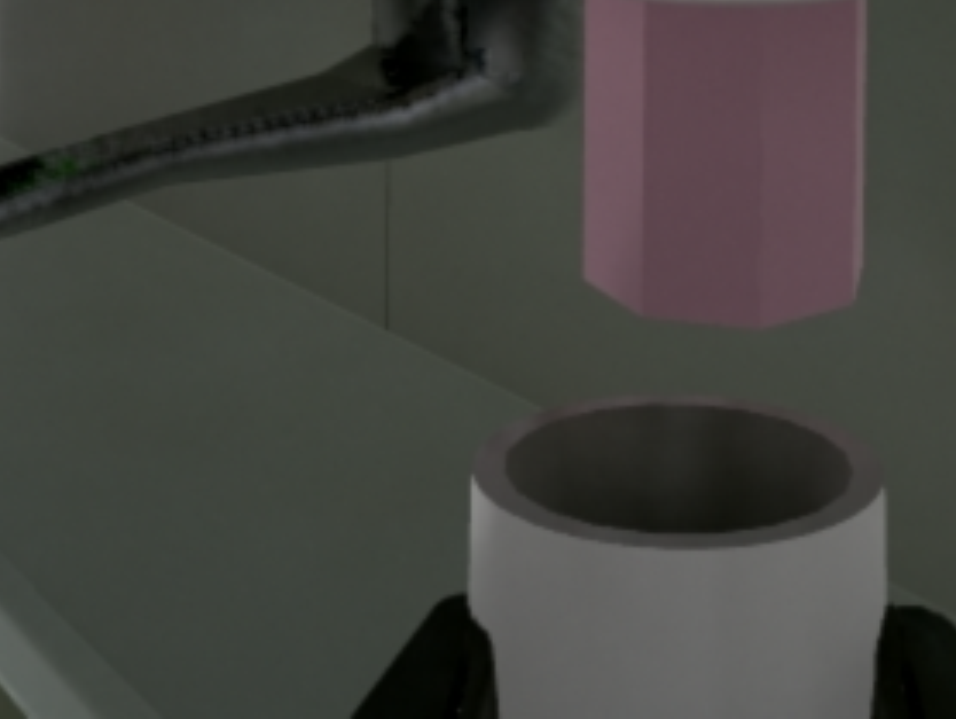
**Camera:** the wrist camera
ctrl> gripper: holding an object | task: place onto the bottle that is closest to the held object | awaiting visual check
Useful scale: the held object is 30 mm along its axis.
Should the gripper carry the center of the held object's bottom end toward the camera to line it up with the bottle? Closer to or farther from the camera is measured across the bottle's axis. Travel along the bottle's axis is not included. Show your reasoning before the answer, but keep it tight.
Leading end at (677, 461), bottle at (726, 271)
Gap along the axis ≈ 6.7 mm
Pushed straight on, it lands at (678, 347)
Its miss has a component of 76.0 px toward the camera
Scale that way ≈ 6.45 px/mm
Offset = 76.0 / 6.45 = 11.8 mm
Answer: no

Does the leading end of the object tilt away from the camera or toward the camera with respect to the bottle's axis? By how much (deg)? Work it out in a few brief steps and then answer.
Leading end at (677, 461)
10 mm back along its center line: (676, 645)
If it were straight, that would be at (676, 633)
The difference has a component of 13.3 px toward the camera
At about 10.73 px/mm, that's 13.3 / 10.73 = 1.2 mm
Its tail end leans asin(1.2 / 10) = 7° that way, so its leading end points away from the camera
Answer: 7° away

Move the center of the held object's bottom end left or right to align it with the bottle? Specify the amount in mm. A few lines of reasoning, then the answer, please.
Leading end at (677, 461), bottle at (726, 271)
Gap along the axis ≈ 6.7 mm
Pushed straight on, it lands at (678, 347)
Its miss has a component of 46.7 px left
Scale that way ≈ 16.31 px/mm
Offset = 46.7 / 16.31 = 2.9 mm
Answer: 2.9 mm right
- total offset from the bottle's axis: 12.1 mm
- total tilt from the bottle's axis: 7°
